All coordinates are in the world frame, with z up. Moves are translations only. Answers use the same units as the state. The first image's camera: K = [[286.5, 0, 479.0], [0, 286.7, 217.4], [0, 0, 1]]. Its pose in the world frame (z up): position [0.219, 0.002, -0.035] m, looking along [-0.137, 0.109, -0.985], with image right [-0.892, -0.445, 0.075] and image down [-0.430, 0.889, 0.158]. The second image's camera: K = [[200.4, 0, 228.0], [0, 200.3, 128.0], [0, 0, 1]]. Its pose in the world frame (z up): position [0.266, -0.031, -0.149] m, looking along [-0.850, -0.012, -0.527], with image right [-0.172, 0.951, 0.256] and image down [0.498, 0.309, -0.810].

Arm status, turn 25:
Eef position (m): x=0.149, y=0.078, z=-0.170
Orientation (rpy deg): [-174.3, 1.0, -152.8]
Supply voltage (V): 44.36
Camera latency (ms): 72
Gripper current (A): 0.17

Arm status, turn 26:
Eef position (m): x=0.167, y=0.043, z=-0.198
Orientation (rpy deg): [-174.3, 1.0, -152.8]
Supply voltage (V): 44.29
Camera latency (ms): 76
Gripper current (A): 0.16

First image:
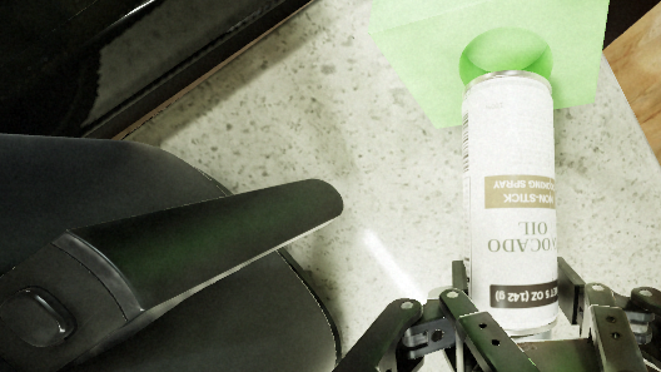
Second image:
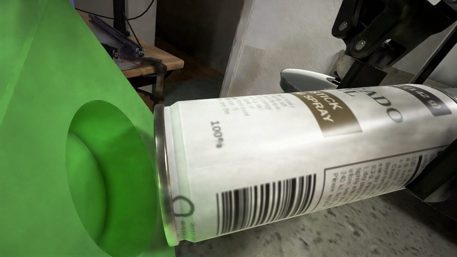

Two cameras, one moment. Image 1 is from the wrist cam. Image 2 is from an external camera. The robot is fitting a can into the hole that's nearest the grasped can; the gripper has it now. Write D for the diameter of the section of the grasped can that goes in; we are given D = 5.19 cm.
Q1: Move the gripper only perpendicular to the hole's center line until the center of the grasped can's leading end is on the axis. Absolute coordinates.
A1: x=0.169, y=0.041, z=-0.193
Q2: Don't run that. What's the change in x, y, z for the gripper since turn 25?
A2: x=0.018, y=-0.035, z=-0.028
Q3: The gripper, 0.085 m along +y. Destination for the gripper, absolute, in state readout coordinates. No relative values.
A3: x=0.167, y=0.128, z=-0.198
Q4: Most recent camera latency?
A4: 76 ms
